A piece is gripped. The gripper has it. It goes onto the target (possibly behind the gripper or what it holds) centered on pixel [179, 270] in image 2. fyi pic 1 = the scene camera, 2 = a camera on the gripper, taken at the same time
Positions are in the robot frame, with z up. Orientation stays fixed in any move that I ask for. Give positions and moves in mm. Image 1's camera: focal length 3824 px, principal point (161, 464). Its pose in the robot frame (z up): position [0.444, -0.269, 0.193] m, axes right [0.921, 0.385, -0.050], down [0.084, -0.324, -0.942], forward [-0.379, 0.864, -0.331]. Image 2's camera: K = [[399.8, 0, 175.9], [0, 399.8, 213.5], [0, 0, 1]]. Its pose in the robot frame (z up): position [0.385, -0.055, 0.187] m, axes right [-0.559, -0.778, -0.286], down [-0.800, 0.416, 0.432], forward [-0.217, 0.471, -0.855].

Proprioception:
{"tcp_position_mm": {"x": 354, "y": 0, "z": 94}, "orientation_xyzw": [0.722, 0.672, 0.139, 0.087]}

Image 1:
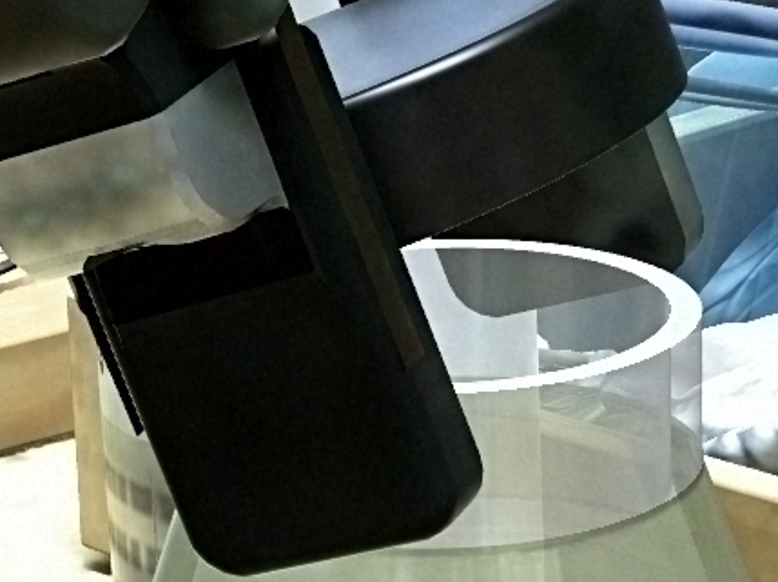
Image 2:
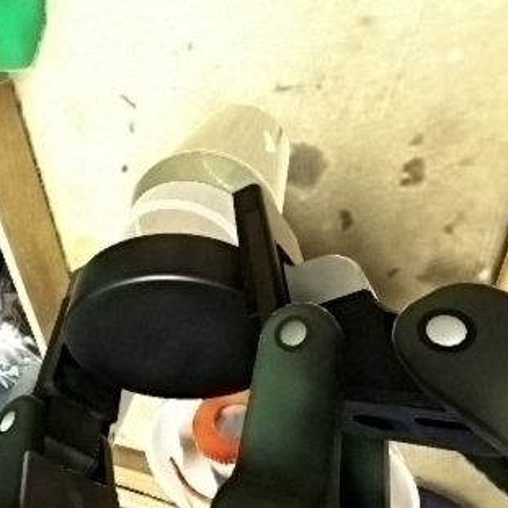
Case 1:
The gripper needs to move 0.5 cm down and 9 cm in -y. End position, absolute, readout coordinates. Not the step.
{"x": 354, "y": -90, "z": 89}
